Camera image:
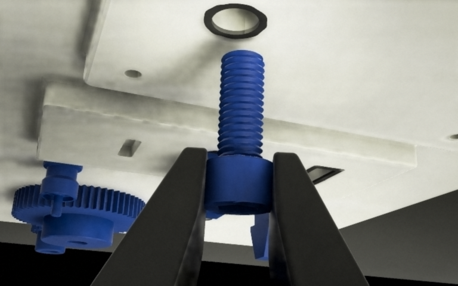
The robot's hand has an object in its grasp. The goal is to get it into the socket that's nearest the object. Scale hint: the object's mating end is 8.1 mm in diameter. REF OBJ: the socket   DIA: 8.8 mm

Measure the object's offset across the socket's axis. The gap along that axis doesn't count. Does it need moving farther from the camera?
No.

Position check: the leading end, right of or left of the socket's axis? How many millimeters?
right, 1.6 mm

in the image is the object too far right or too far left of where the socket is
too far right

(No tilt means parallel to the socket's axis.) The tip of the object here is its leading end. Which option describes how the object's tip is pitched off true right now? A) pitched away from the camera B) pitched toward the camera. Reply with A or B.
B
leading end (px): (242, 59)
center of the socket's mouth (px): (235, 22)
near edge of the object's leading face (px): (243, 49)
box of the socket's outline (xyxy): [211, 8, 259, 34]
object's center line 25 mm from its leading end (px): (238, 190)
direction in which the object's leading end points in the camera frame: [0.04, -0.96, 0.29]
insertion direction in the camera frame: [0.03, -0.94, 0.35]
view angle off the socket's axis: 57°
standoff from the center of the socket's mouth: 5.8 mm
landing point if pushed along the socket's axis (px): (243, 32)
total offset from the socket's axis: 4.0 mm
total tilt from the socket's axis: 3°
